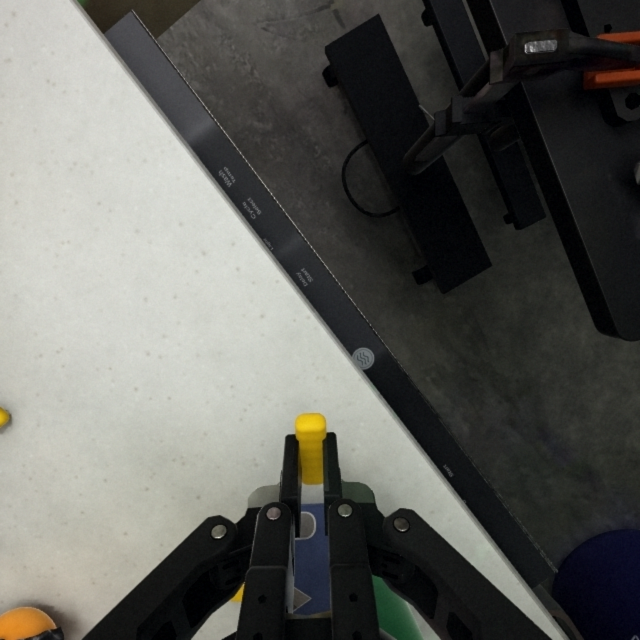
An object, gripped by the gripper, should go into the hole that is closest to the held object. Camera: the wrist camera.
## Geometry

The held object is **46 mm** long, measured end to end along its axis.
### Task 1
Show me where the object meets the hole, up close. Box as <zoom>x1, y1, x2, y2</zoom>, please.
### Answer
<zoom>220, 420, 420, 620</zoom>
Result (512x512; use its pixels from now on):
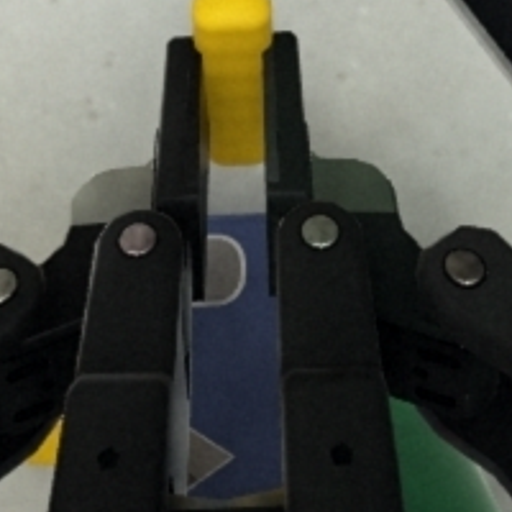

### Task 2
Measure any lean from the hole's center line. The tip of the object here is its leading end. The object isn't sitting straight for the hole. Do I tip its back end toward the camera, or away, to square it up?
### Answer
Toward

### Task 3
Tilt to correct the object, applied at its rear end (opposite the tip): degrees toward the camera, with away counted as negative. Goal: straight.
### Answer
2°

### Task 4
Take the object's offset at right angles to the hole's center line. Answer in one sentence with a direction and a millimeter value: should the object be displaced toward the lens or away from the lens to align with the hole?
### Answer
It should be displaced 6 mm toward the lens.

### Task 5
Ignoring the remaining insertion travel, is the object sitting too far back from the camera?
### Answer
Yes.

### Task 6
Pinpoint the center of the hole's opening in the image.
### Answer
(200,269)

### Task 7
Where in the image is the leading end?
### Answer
(239,150)

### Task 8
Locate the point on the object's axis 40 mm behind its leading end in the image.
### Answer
(232,17)

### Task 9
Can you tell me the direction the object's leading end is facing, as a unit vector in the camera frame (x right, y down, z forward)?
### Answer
[0.02, 0.81, 0.58]

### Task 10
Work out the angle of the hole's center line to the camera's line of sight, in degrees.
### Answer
24 deg

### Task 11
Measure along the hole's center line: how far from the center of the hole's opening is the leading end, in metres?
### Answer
0.035 m

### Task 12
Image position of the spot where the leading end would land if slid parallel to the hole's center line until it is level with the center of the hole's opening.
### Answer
(243,237)

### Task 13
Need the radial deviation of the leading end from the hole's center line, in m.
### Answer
0.011 m
